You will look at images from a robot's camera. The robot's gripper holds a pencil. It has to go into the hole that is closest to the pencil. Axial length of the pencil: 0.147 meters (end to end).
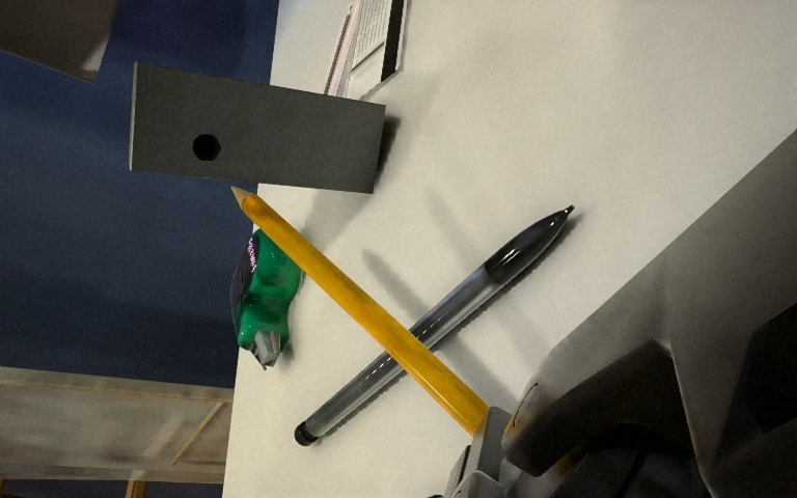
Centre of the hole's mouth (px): (207, 147)
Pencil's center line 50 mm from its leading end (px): (309, 258)
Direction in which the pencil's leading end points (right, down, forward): [-0.62, -0.48, 0.62]

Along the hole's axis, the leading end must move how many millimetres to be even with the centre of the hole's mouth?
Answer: Hard to tell when looking along the axis: about 17 to 41 mm. A look from the side would help.
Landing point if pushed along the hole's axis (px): (220, 174)

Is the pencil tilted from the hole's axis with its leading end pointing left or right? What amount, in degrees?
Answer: Left, 15°

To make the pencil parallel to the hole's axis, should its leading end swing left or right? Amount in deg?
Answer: Right, 15°

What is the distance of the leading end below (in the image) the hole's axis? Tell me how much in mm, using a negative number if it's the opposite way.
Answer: 10.6

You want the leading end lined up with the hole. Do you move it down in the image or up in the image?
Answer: Up

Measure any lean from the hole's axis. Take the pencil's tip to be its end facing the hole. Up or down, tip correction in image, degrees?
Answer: Down 16°

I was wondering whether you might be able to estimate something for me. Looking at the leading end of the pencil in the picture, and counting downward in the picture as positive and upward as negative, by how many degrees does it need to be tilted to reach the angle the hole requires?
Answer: +16°

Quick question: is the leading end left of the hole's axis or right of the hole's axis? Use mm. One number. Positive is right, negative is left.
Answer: 4.0
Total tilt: 23°
